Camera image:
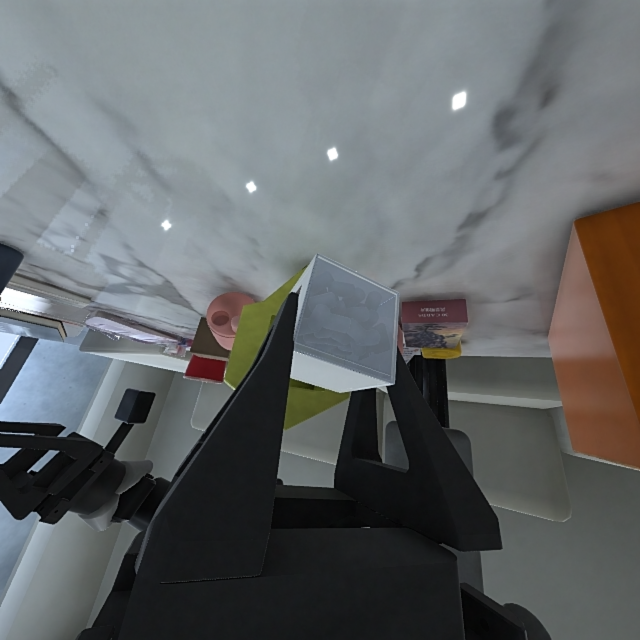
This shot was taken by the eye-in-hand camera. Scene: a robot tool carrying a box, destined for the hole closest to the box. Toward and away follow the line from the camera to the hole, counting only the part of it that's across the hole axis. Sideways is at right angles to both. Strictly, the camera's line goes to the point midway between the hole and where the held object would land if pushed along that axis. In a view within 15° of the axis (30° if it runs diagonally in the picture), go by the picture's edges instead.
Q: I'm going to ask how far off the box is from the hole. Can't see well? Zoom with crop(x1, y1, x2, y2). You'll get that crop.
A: crop(210, 250, 390, 430)
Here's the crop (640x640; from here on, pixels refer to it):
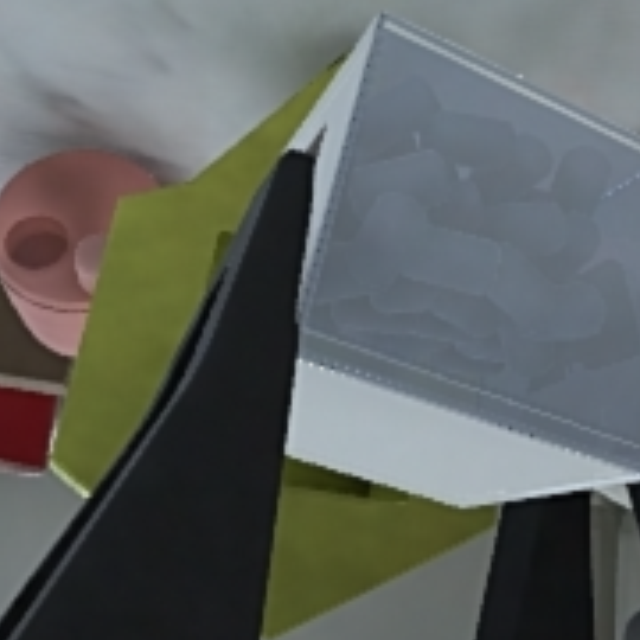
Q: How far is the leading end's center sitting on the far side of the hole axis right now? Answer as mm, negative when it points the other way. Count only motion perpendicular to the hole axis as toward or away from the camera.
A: 0
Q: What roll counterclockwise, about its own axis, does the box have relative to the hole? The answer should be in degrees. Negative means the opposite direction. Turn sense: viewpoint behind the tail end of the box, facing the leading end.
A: -6
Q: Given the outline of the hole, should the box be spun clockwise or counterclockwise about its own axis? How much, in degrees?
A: counterclockwise, 6°
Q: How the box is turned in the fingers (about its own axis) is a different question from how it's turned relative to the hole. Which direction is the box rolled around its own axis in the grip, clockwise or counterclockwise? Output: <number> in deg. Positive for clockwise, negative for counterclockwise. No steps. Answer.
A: 4
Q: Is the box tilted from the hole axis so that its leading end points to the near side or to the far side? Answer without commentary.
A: near side
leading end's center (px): x=365, y=333
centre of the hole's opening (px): x=312, y=365
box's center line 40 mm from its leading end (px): x=500, y=246
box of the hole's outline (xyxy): [167, 229, 432, 504]
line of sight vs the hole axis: 18°
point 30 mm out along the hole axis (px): x=363, y=334
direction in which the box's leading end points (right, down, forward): [-0.41, 0.34, 0.85]
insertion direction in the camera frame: [-0.35, 0.29, 0.89]
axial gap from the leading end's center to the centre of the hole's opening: 31 mm
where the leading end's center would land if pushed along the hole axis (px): x=311, y=366
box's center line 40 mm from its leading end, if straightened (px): x=480, y=262
